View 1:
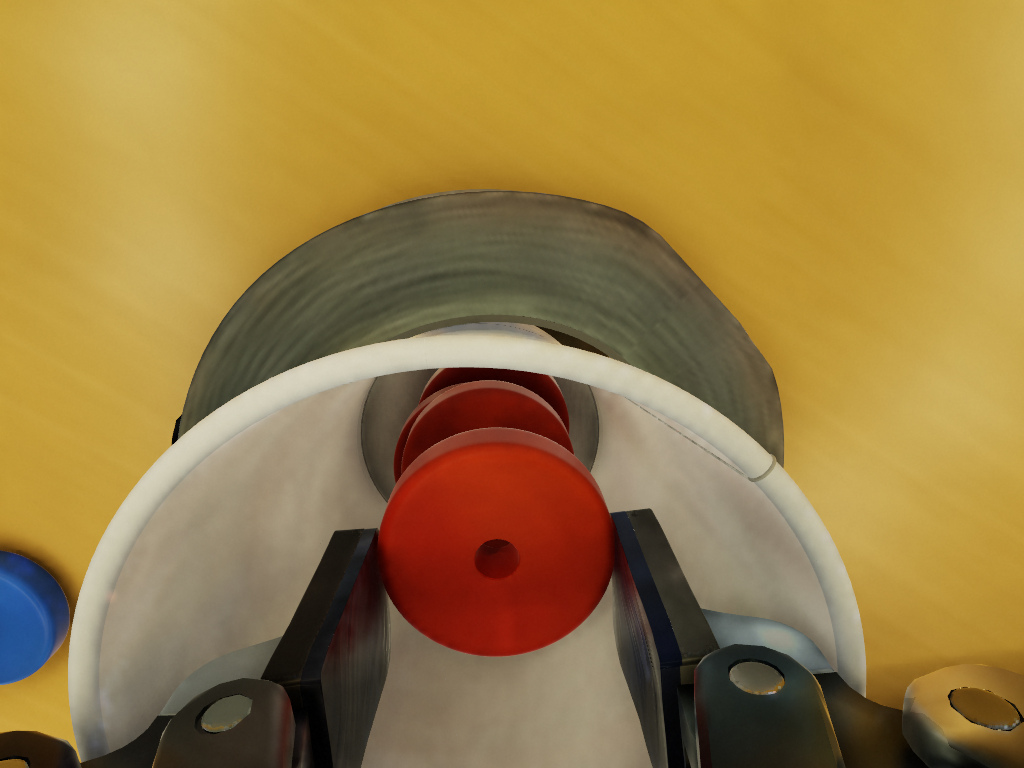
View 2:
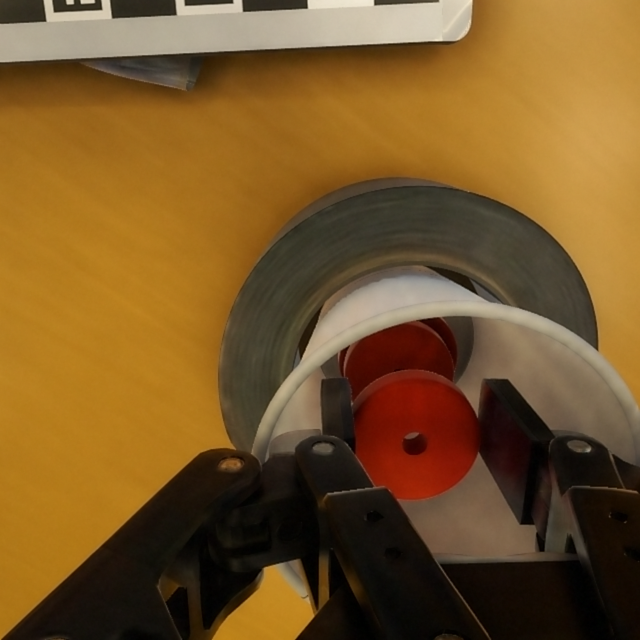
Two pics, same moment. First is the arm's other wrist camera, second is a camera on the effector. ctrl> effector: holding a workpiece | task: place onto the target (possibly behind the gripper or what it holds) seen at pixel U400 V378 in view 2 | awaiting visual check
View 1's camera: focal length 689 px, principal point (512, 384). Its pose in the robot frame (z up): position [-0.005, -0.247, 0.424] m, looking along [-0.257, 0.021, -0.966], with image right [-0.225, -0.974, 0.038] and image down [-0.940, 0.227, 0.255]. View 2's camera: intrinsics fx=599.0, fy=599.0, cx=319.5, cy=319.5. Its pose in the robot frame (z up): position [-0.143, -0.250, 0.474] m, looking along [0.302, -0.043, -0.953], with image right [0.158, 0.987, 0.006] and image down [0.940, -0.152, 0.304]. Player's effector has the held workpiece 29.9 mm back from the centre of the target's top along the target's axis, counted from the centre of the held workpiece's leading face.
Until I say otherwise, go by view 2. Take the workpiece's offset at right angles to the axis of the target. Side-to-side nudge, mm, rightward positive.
2 mm
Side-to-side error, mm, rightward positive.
-2 mm
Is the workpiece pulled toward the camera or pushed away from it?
pushed
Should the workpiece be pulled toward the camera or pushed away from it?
pulled
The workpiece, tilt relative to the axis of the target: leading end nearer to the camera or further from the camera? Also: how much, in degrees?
1 degree further
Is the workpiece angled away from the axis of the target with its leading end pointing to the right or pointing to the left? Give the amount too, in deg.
1 degree left
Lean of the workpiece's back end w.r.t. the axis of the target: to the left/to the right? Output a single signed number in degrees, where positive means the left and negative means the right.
-1
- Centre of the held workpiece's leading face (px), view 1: (496, 528)
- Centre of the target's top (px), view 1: (489, 475)
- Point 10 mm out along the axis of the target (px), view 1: (489, 495)
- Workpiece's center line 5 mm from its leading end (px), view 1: (496, 543)
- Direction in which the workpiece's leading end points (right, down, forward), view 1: [-0.03, -0.28, 0.96]
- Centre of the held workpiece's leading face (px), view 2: (408, 427)
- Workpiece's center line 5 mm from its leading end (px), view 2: (411, 435)
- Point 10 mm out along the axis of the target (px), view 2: (404, 390)
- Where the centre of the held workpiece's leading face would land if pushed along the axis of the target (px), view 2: (395, 385)
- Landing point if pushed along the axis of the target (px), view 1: (494, 463)
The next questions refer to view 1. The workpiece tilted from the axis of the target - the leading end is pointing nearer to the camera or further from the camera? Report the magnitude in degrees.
1 degree nearer
